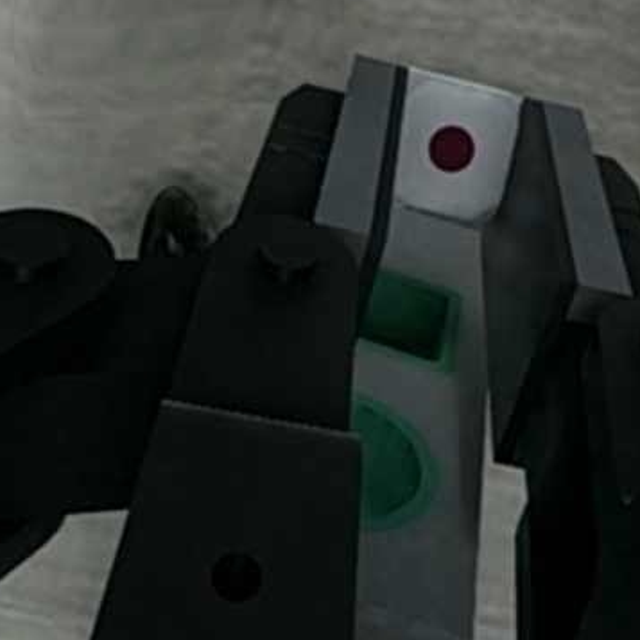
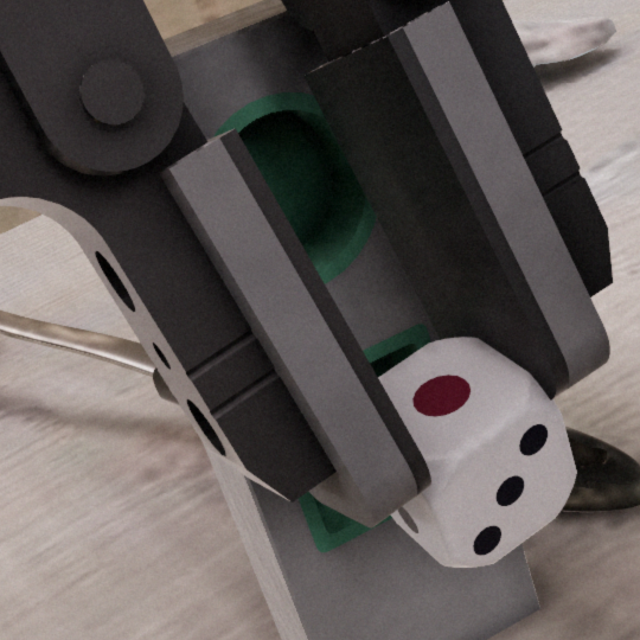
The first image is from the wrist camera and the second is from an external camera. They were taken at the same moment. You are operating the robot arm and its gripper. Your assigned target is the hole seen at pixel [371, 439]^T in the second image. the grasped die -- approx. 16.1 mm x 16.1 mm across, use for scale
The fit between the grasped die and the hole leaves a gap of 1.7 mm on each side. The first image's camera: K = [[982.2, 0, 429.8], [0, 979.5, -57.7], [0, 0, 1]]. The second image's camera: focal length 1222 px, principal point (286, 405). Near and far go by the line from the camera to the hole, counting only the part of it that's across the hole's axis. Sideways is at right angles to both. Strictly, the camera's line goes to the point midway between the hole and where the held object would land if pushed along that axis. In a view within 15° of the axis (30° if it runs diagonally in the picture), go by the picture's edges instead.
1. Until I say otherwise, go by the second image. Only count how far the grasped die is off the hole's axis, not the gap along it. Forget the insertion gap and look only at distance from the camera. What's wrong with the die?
Too close to the camera.
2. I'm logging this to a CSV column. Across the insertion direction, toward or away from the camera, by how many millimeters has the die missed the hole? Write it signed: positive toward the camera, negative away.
10.7
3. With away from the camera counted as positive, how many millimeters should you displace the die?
10.7 mm
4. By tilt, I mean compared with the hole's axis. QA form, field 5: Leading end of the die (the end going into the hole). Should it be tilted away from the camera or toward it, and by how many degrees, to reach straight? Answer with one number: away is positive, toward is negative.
13°
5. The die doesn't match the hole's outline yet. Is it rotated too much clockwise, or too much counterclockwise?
It's rotated too much counterclockwise.
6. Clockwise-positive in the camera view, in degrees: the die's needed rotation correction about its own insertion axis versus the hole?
8°
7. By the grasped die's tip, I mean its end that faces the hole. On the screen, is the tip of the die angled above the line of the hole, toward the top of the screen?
Yes
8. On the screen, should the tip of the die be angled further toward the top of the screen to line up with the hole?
No
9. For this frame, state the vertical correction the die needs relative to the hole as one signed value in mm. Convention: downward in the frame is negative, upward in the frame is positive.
-5.1 mm
